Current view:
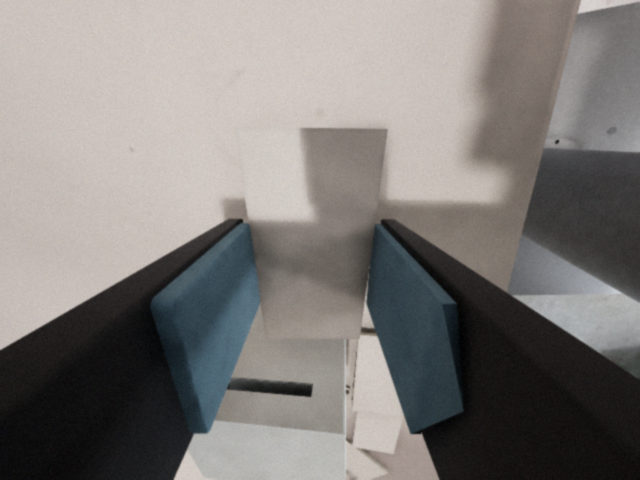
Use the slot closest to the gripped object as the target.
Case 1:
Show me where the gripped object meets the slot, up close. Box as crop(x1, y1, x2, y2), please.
crop(150, 90, 510, 450)
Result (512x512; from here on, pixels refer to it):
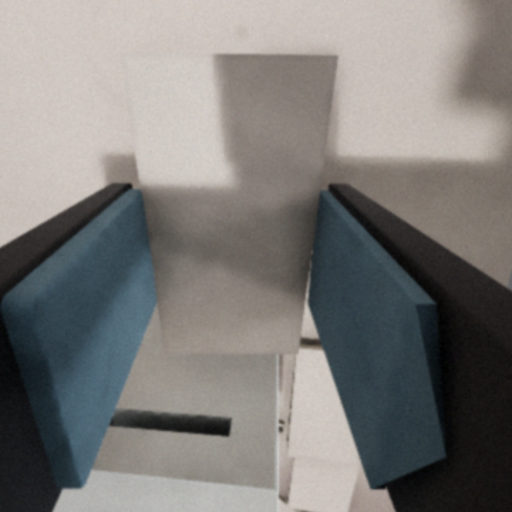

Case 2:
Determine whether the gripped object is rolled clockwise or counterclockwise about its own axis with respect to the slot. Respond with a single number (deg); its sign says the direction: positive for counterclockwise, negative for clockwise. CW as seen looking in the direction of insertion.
7

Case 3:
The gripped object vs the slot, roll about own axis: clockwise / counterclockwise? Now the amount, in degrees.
Counterclockwise, 7°

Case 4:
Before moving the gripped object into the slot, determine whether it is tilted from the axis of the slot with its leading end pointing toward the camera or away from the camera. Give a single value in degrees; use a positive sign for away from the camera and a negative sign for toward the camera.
3

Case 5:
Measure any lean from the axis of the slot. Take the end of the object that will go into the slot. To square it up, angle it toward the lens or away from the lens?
Toward the lens
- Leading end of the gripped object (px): [231, 350]
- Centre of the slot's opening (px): [165, 421]
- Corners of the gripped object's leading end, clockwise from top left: [166, 347], [296, 346], [298, 354], [164, 354]
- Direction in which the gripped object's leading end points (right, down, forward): [-0.01, 0.89, 0.45]
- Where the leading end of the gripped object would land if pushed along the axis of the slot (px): [236, 407]
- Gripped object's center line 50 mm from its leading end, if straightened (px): [216, 174]
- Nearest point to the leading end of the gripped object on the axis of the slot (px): [151, 364]
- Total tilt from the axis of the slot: 4°
